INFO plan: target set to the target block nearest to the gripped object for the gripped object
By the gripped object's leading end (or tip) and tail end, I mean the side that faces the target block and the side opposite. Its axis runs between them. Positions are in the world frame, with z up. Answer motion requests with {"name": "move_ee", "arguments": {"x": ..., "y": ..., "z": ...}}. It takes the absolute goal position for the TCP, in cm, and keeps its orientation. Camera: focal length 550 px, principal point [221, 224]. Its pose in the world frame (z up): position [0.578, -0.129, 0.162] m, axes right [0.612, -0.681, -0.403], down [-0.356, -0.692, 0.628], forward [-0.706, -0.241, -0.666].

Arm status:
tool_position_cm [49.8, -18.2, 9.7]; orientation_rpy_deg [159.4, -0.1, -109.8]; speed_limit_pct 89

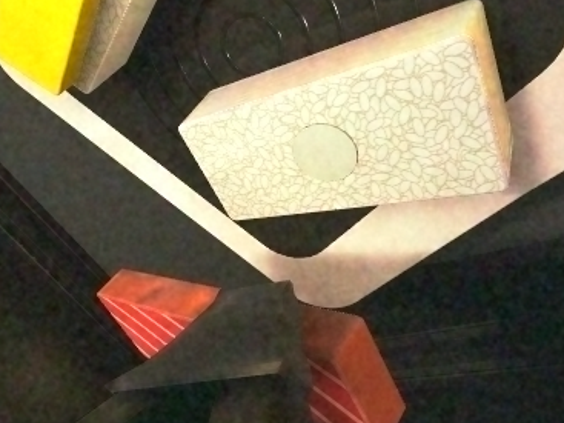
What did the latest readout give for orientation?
[159.4, -0.1, -109.8]
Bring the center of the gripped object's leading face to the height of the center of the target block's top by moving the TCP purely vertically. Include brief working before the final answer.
Now at [49.8, -18.2, 9.7]
Move by [0.0, 0.0, -3.6]
x: 49.8 + 0.0 = 49.8
y: -18.2 + 0.0 = -18.2
z: 9.7 - 3.6 = 6.1
=> {"name": "move_ee", "arguments": {"x": 49.8, "y": -18.2, "z": 6.1}}
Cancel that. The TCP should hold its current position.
{"name": "move_ee", "arguments": {"x": 49.8, "y": -18.2, "z": 9.7}}
